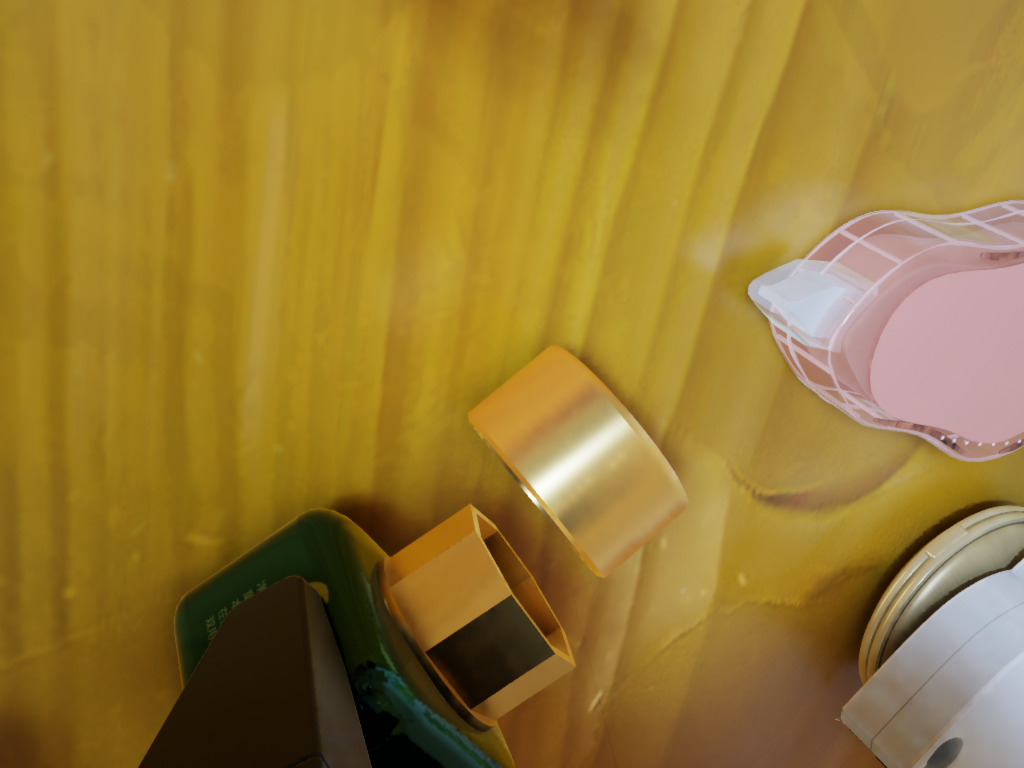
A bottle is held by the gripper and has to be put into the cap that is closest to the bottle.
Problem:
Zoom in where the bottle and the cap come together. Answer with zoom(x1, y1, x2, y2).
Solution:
zoom(310, 238, 840, 768)
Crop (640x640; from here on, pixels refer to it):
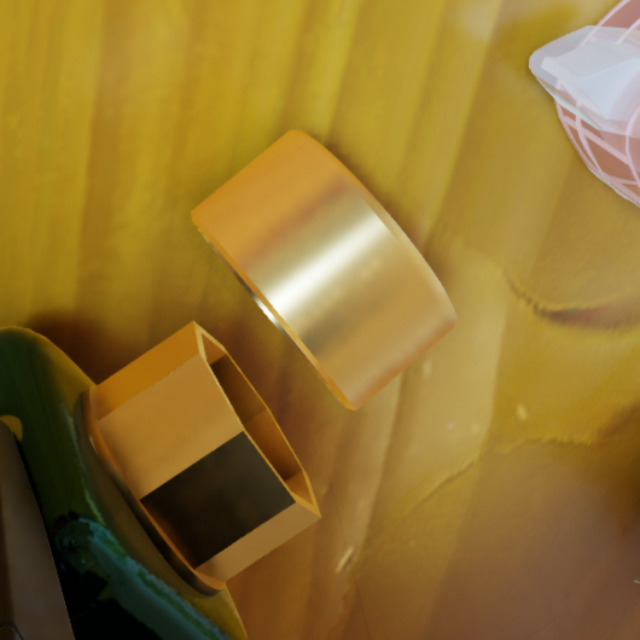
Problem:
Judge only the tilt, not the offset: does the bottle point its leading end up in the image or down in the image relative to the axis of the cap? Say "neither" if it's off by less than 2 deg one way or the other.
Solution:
down
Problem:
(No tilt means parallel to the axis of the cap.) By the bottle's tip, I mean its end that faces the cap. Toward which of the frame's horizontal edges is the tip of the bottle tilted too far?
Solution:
Toward the bottom edge
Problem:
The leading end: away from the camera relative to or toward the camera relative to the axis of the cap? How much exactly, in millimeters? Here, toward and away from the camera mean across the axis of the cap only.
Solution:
Hard to tell from this view: somewhere between 24.0 mm toward and 6.0 mm toward. A closer look or another angle would help.
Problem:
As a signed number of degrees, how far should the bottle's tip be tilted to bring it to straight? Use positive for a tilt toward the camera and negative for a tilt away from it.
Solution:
-5°
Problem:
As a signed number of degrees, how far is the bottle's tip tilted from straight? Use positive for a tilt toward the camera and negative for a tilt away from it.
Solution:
+5°
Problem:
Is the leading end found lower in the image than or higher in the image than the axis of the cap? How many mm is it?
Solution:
lower, 8.3 mm
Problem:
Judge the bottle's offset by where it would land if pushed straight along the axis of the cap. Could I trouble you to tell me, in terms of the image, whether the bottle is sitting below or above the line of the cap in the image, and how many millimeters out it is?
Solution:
Below, 8.3 mm
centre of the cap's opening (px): (268, 313)
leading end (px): (259, 416)
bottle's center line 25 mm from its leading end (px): (73, 543)
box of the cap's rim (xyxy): [197, 226, 341, 401]
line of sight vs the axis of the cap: 89 deg
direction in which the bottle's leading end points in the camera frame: [0.82, -0.57, -0.02]
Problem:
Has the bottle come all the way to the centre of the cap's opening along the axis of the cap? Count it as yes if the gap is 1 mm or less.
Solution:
no
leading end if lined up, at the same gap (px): (215, 357)
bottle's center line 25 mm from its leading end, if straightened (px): (82, 564)
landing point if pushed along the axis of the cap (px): (315, 368)
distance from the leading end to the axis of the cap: 12.6 mm
